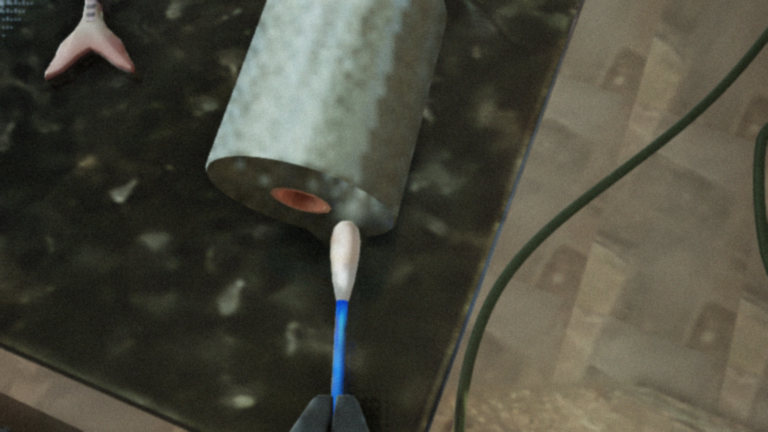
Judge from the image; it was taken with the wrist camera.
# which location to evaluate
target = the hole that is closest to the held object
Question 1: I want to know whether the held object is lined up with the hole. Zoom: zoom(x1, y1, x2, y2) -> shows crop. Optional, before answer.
zoom(270, 110, 500, 340)
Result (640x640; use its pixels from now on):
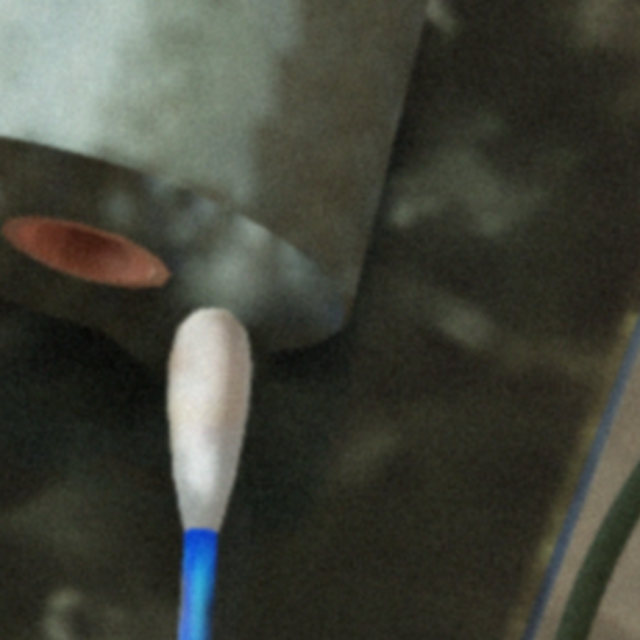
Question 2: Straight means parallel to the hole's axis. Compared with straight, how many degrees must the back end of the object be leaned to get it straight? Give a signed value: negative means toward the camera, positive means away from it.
+7°
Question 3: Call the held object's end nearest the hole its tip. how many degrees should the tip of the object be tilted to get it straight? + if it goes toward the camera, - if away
+7°
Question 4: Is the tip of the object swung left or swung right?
It's swung left.
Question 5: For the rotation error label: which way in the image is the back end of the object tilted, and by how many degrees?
Right, 11°
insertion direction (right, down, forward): [0.24, -0.92, 0.32]
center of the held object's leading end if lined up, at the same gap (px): x=83, y=262
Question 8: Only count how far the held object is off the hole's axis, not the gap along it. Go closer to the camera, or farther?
Closer.
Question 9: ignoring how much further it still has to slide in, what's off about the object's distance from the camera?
it's too far
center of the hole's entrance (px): x=86, y=253
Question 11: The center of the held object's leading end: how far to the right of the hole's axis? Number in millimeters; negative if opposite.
9.9
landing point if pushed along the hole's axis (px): x=216, y=301
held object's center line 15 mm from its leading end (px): x=202, y=511
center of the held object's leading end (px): x=213, y=311
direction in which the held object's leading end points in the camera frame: [0.02, -0.92, 0.40]
